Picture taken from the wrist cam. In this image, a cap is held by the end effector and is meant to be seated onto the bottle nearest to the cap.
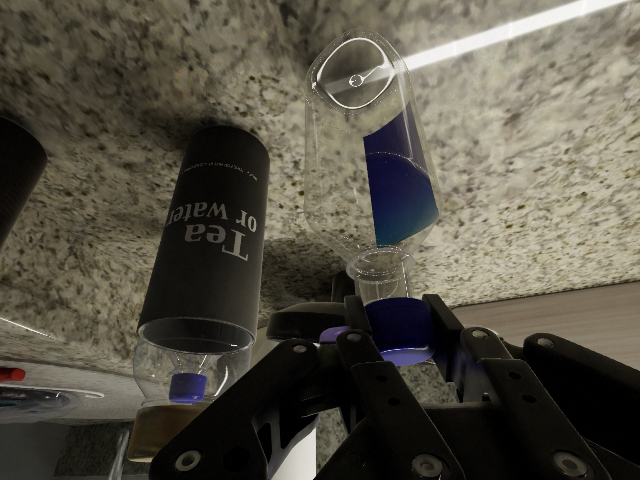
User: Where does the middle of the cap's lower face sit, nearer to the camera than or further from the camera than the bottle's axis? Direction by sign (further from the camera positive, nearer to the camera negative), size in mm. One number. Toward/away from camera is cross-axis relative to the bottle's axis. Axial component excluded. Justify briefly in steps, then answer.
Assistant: Leading end at [394, 311], bottle at [385, 309]
Gap along the axis ≈ 2.3 mm
Pushed straight on, it lands at [393, 306]
Its miss has a component of 1.4 px nearer to the camera
Scale that way ≈ 0.89 px/mm
Offset = 1.4 / 0.89 = 1.6 mm
Final answer: -1.6
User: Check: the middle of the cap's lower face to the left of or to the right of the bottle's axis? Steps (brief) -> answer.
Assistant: Leading end at [394, 311], bottle at [385, 309]
Gap along the axis ≈ 2.3 mm
Pushed straight on, it lands at [393, 306]
Its miss has a component of 8.2 px to the right
Scale that way ≈ 2.31 px/mm
Offset = 8.2 / 2.31 = 3.5 mm
Final answer: right
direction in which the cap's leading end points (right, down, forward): [-0.02, -0.83, 0.56]
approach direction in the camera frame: [-0.02, -0.83, 0.56]
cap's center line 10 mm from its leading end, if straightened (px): [397, 334]
